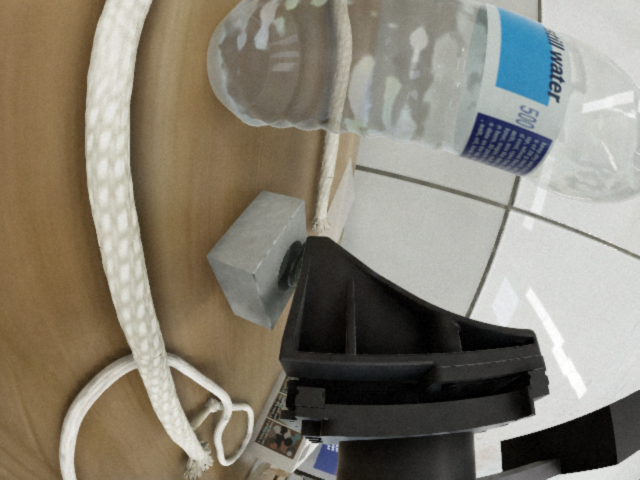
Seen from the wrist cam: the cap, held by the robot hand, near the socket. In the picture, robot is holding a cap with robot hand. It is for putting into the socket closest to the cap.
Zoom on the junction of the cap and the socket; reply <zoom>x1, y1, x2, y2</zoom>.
<zoom>210, 200, 330, 320</zoom>
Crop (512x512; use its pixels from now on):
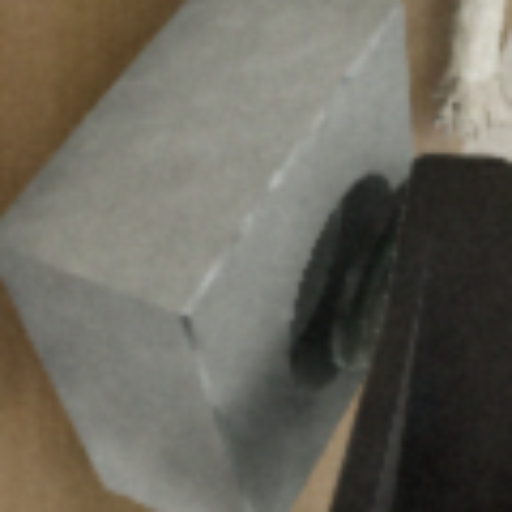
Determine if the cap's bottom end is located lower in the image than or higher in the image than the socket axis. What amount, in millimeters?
4.5 mm higher
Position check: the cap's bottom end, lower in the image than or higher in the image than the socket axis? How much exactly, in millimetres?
4.5 mm higher
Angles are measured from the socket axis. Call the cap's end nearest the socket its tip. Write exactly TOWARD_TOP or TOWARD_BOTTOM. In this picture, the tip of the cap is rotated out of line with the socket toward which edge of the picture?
TOWARD_TOP
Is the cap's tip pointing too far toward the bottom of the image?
No
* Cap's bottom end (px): [389, 263]
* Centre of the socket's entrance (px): [345, 283]
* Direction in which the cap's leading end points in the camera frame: [-0.89, -0.38, 0.26]
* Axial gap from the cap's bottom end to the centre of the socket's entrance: 4.6 mm
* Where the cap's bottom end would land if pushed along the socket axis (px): [359, 253]
